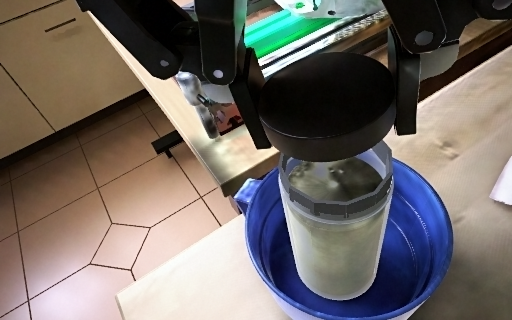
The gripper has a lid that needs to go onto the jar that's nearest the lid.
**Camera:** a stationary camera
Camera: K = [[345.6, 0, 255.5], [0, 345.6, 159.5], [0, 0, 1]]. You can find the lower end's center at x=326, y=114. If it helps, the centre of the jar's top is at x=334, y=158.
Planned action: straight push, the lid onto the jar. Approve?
No. Tilt the lid's top 7° to the right, pivoting on its lower end. Shift the lid 2.9 mm to the right and 11.9 mm toward the viewer. Then push it straight on.
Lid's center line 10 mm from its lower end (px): x=323, y=96
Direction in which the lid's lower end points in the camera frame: [0.29, 0.63, 0.72]
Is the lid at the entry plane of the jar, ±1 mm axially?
No
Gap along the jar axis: 13.3 mm
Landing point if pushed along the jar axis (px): x=327, y=138
